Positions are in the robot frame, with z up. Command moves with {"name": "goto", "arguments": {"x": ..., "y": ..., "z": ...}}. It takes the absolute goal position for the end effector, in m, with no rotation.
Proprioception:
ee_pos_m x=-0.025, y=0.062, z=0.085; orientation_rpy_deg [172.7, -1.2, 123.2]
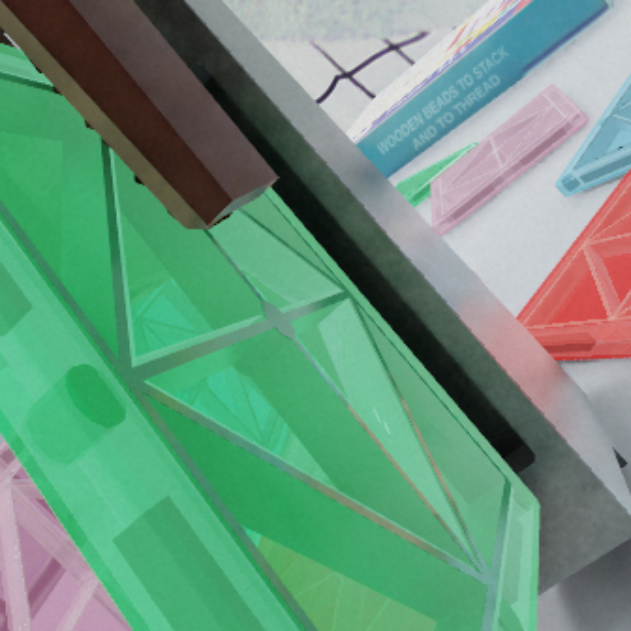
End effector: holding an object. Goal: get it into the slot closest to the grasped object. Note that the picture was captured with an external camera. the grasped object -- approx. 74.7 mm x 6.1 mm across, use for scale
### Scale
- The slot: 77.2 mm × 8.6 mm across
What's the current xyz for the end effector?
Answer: x=-0.025, y=0.062, z=0.085
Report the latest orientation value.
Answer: [172.7, -1.2, 123.2]
